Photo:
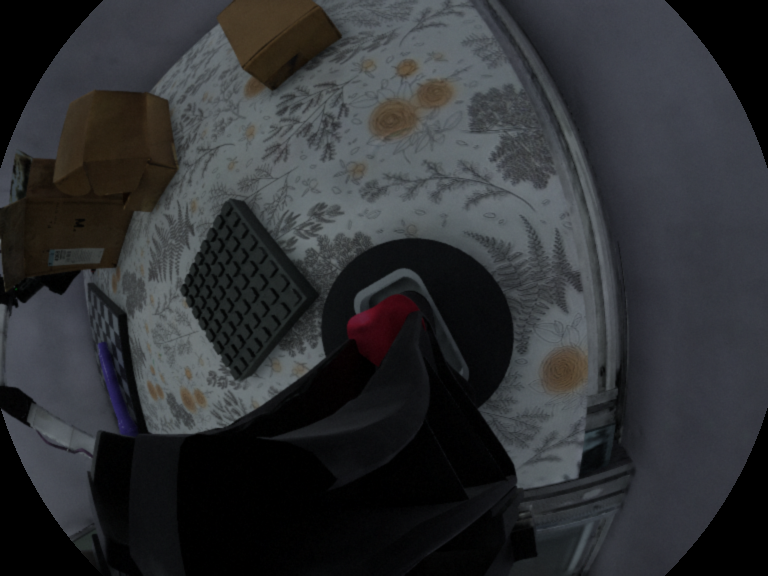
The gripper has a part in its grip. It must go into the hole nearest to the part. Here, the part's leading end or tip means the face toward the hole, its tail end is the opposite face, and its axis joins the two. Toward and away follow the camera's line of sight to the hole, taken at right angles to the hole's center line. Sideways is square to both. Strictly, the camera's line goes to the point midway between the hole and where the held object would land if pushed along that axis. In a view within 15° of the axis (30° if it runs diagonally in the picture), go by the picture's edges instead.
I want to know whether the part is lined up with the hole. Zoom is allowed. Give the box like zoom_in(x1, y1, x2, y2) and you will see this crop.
zoom_in(280, 180, 570, 470)
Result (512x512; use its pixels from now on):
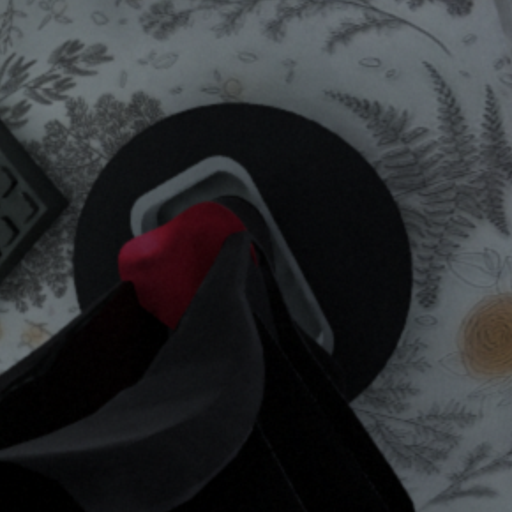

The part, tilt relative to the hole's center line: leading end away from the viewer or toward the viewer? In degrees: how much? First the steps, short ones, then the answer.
If it were straight, the part would be seen about 24° from end-on
It's seen about 19° from end-on
Its tail end leans 24 - 19 = 5° toward the viewer, so its leading end points away from the viewer
=> 5° away

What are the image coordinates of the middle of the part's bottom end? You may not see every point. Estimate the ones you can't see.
[242, 327]

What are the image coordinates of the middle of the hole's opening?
[231, 285]

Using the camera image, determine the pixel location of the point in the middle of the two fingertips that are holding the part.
[175, 249]

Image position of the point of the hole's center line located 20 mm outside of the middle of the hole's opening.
[218, 302]

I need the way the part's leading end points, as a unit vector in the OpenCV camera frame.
[0.26, -0.02, 0.97]

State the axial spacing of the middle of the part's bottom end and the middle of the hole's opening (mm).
28.5

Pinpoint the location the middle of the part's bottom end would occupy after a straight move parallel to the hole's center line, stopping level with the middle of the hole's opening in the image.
[257, 298]

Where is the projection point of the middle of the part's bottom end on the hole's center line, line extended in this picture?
[212, 311]

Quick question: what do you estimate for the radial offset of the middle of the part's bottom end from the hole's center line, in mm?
10.4
